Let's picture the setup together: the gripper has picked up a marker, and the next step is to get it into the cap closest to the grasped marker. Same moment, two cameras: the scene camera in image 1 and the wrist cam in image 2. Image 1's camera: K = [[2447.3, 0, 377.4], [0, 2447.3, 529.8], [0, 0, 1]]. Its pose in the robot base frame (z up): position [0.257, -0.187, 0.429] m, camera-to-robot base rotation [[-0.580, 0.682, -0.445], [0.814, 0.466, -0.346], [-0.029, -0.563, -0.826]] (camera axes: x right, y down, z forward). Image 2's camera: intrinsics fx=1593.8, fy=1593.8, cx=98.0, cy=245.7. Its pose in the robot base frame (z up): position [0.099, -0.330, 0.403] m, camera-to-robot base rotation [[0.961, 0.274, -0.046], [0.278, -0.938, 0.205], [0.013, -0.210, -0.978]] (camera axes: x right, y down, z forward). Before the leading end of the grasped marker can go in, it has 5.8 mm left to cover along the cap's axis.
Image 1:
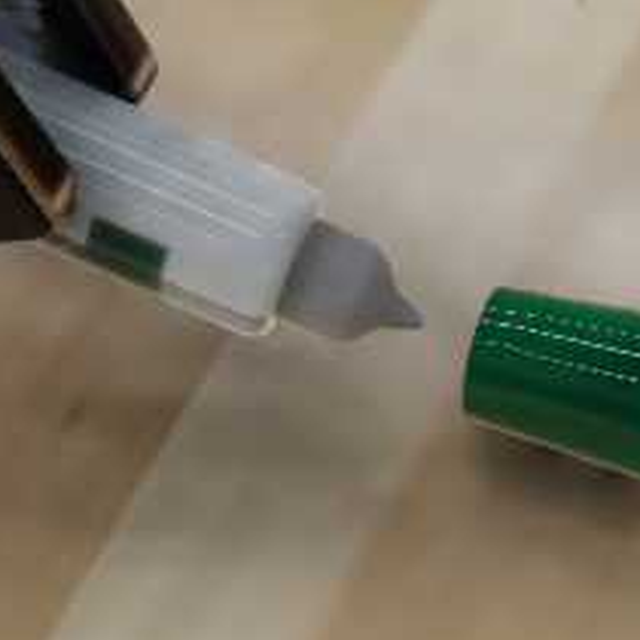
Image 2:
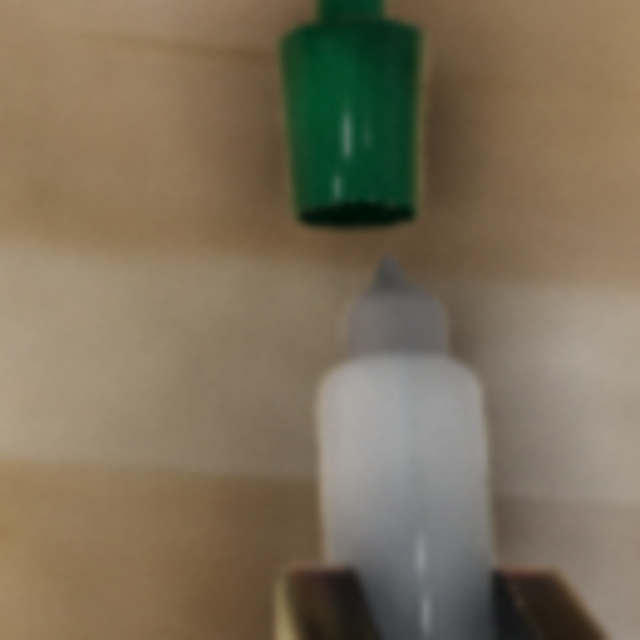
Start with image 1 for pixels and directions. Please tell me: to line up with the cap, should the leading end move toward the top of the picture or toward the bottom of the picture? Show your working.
Leading end at (423, 324), cap at (483, 350)
Gap along the axis ≈ 5.8 mm
Pushed straight in, it lands at (475, 338)
Its miss has a component of 10.0 px toward the top of the picture
Scale that way ≈ 9.32 px/mm
Offset = 10.0 / 9.32 = 1.1 mm
So: Down

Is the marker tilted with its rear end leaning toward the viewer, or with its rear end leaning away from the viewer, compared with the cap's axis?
Toward

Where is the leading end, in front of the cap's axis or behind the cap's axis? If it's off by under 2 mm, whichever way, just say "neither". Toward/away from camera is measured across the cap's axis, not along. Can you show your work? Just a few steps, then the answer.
Image 1: leading end at (423, 324), cap at (483, 350)
Image 2: leading end at (388, 255), cap at (355, 216)
Let g be the gap along the axis, d the offset away from image 1's camera, and s the offset downward in image 1
s ≈ -1.1 mm
In image 1 it looks 6.9 mm out along the axis: 0.98 g - 0.19 d = 6.9
In image 2 it looks 3.7 mm across the axis (right is positive): -0.73 d + 0.68 s = 3.7
Solving: g = 5.9 mm, d = -6.1 mm
So: In front

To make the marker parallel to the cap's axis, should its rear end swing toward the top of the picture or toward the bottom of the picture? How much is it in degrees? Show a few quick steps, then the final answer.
Leading end at (423, 324)
30 mm back along its center line: (167, 211)
If it were straight, that would be at (165, 257)
The difference has a component of 44.8 px toward the top of the picture
At about 9.27 px/mm, that's 44.8 / 9.27 = 4.8 mm
Its rear end leans asin(4.8 / 30) = 9° that way, so its leading end points toward the bottom of the picture
So: Down, 9 degrees

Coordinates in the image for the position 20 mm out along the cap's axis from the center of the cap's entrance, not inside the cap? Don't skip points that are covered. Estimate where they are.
(311, 305)

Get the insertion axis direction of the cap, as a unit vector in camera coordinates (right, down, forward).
[0.94, 0.26, -0.22]

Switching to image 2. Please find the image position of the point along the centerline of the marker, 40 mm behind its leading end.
(412, 603)

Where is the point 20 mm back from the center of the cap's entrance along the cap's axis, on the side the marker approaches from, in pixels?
(359, 384)

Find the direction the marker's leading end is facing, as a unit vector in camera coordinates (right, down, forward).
[0.02, -0.89, 0.45]

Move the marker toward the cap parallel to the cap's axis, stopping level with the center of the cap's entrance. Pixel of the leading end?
(387, 205)

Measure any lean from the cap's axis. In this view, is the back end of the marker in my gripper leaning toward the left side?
No

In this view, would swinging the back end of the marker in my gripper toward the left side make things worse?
No
